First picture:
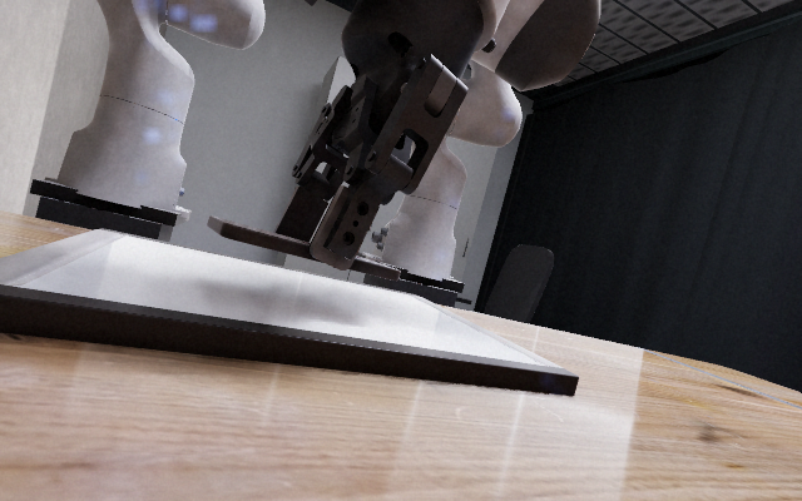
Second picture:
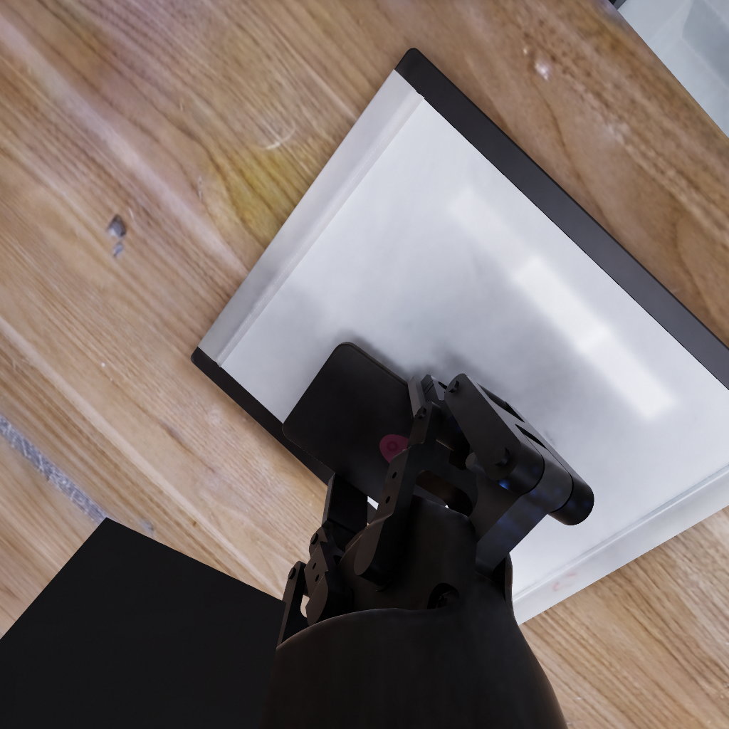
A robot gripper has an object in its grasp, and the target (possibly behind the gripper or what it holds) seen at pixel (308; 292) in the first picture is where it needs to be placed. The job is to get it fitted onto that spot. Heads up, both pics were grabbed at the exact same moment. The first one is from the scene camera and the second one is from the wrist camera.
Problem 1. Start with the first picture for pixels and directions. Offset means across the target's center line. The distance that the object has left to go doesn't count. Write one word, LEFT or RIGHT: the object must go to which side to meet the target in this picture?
RIGHT
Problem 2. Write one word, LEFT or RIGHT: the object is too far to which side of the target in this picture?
LEFT
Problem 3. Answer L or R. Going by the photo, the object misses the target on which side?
L
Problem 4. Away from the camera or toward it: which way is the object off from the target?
toward
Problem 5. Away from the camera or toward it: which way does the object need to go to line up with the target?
away
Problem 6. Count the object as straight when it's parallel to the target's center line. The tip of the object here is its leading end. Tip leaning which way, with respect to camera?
Toward the camera.
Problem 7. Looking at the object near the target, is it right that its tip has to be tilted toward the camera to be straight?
No
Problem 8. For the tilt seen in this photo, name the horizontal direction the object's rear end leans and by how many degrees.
Right, 2°
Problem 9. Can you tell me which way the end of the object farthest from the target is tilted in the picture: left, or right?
Right
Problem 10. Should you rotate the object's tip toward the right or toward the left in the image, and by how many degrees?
Toward the right, 2°
